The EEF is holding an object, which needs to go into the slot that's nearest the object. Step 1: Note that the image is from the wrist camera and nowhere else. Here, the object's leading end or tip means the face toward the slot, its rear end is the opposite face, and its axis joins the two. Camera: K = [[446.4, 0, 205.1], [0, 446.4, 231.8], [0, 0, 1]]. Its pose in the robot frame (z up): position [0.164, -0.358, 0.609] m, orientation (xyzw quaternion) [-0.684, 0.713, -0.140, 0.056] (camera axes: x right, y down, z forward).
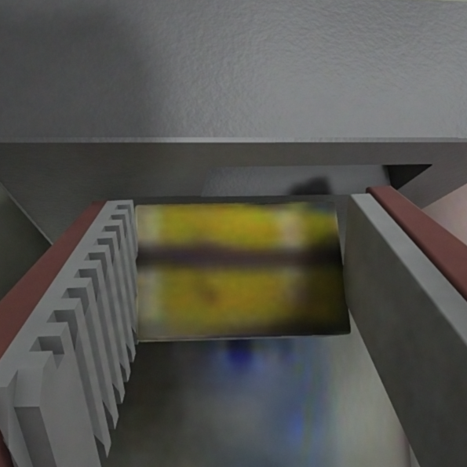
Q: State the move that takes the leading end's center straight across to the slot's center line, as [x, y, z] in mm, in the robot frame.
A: [0.0, -14.1, 3.2]

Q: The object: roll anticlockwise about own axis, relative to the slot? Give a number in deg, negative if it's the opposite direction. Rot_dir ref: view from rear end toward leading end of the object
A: -1

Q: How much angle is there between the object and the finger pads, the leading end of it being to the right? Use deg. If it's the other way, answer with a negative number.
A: -2

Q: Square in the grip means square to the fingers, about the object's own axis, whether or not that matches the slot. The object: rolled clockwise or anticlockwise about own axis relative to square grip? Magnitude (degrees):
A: 11 degrees clockwise

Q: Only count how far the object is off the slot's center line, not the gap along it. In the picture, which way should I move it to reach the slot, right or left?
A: right

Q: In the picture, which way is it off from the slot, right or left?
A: left

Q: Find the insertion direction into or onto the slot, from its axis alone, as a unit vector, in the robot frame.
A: [1.00, 0.00, 0.00]

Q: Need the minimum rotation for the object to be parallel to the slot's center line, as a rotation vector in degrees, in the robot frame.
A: [0, 1, 0]

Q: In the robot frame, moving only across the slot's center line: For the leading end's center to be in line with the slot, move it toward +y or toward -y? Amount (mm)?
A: 14 mm -y

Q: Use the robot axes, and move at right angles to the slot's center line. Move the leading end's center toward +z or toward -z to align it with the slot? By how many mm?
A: 3 mm +z
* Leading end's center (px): (232, 211)
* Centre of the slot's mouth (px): (311, 181)
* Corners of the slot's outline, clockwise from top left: (209, 165), (434, 164), (392, 193), (200, 196)
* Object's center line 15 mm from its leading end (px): (238, 294)
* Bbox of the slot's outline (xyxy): [200, 164, 434, 196]
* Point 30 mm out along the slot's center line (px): (333, 354)
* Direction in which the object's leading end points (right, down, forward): [-0.06, -0.96, 0.26]
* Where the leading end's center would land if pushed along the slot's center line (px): (230, 188)
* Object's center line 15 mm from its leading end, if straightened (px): (239, 294)
